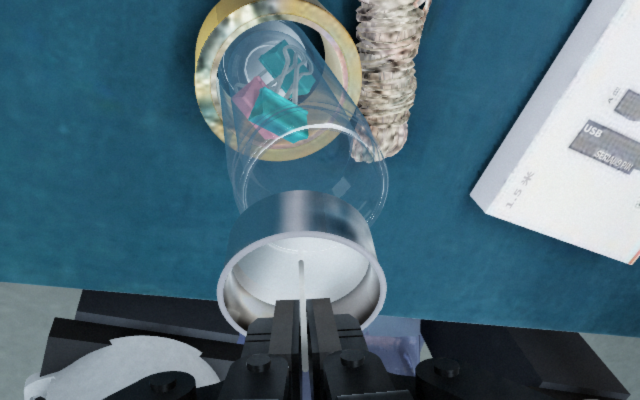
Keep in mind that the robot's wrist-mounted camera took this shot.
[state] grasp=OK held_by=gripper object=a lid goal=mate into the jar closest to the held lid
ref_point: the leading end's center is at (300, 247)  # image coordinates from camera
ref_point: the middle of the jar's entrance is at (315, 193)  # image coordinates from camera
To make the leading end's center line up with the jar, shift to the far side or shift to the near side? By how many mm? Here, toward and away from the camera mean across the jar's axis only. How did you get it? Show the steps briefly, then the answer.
Leading end at (300, 247), jar at (315, 193)
Gap along the axis ≈ 38.3 mm
Pushed straight in, it lands at (284, 191)
Its miss has a component of 11.3 px to the near side
Scale that way ≈ 2.18 px/mm
Offset = 11.3 / 2.18 = 5.2 mm
Answer: far side, 5.2 mm
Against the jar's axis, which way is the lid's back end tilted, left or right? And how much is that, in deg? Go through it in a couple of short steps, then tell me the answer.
Leading end at (300, 247)
30 mm back along its center line: (303, 318)
If it were straight, that would be at (317, 308)
The difference has a component of 16.8 px left
At about 3.52 px/mm, that's 16.8 / 3.52 = 4.8 mm
Its back end leans asin(4.8 / 30) = 9° that way, so its leading end points right
Answer: left, 9 degrees
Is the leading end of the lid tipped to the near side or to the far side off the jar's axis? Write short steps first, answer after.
Leading end at (300, 247)
30 mm back along its center line: (303, 318)
If it were straight, that would be at (317, 308)
The difference has a component of 6.4 px to the far side
At about 2.61 px/mm, that's 6.4 / 2.61 = 2.5 mm
Its back end leans asin(2.5 / 30) = 5° that way, so its leading end points to the near side
Answer: near side
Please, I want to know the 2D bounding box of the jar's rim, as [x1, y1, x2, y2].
[246, 130, 381, 250]
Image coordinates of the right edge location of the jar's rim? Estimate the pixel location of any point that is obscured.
(380, 172)
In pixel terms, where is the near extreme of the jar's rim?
(296, 133)
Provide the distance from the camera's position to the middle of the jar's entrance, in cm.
21.4 cm
